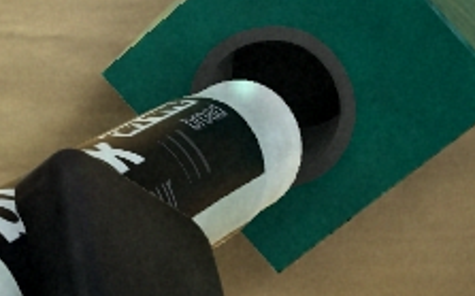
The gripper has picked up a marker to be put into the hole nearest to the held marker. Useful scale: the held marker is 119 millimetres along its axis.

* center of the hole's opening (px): (269, 106)
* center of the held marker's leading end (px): (237, 144)
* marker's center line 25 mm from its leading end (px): (173, 183)
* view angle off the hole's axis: 23 degrees
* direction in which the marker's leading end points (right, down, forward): [0.33, -0.07, 0.94]
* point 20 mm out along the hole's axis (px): (237, 157)
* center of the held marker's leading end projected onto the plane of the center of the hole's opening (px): (253, 119)
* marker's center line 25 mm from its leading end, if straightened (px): (191, 217)
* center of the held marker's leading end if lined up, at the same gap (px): (254, 130)
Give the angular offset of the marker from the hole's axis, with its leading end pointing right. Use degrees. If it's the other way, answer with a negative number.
6
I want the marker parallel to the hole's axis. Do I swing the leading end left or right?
left
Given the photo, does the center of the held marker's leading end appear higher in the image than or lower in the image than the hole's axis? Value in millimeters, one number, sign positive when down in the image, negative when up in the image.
2.2
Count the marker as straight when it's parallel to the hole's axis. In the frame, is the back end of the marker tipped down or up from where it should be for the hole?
up
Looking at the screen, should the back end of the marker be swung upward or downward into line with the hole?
downward
